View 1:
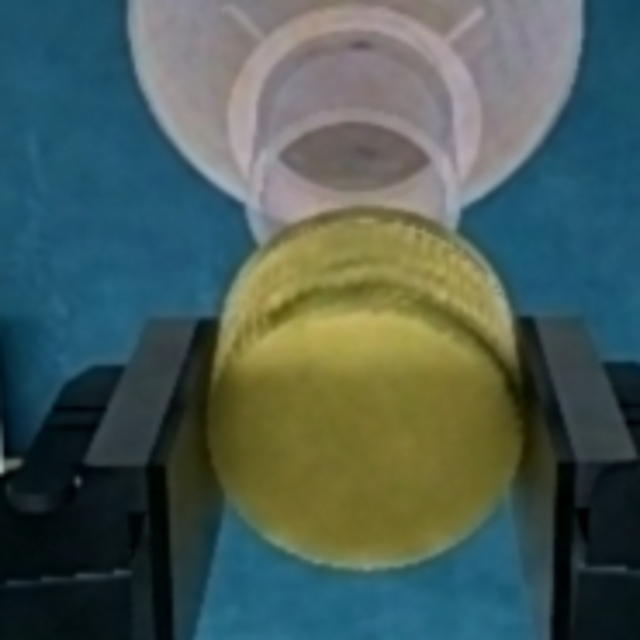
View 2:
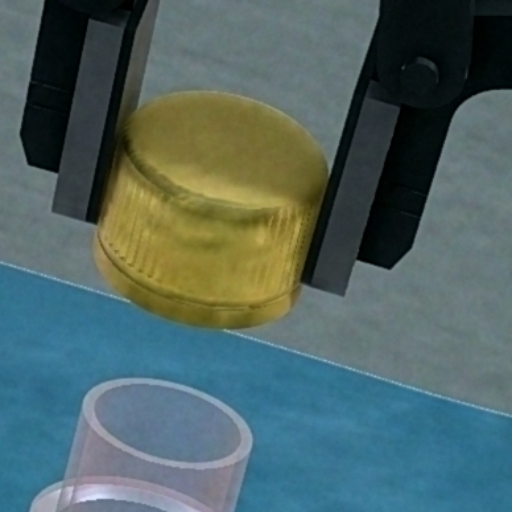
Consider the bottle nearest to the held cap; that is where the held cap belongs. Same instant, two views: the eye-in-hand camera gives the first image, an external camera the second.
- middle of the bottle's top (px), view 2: (168, 422)
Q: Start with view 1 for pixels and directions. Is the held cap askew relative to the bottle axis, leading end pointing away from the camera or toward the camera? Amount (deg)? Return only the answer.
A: away, 9°
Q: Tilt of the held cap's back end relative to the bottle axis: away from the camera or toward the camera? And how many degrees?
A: toward, 9°
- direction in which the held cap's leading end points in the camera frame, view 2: [-0.17, 0.79, 0.58]
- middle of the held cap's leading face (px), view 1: (367, 342)
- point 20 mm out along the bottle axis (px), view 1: (349, 300)
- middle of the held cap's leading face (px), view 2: (198, 263)
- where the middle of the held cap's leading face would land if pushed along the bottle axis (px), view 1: (370, 218)
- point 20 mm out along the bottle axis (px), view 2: (201, 302)
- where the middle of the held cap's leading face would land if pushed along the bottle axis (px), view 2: (157, 412)
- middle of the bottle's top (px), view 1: (353, 204)
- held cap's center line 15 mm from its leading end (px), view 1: (366, 412)
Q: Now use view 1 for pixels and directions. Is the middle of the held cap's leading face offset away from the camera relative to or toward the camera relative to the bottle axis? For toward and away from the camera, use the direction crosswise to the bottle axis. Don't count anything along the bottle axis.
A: away
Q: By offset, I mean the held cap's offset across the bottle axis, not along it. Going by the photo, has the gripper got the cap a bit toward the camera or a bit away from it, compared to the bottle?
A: A bit away from the camera, 2 mm.
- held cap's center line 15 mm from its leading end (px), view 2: (219, 178)
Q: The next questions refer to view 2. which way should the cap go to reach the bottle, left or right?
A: right
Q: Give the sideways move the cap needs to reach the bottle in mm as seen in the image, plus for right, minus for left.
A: +2 mm
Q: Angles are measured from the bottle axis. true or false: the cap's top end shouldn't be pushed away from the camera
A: false
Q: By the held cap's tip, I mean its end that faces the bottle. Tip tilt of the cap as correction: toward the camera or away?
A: As correction, the tip should be tilted 9° toward the camera.
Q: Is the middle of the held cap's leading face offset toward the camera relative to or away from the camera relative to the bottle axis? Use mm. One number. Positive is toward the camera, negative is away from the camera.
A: -2
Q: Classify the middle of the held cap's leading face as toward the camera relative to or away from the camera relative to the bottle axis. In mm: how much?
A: away, 2 mm
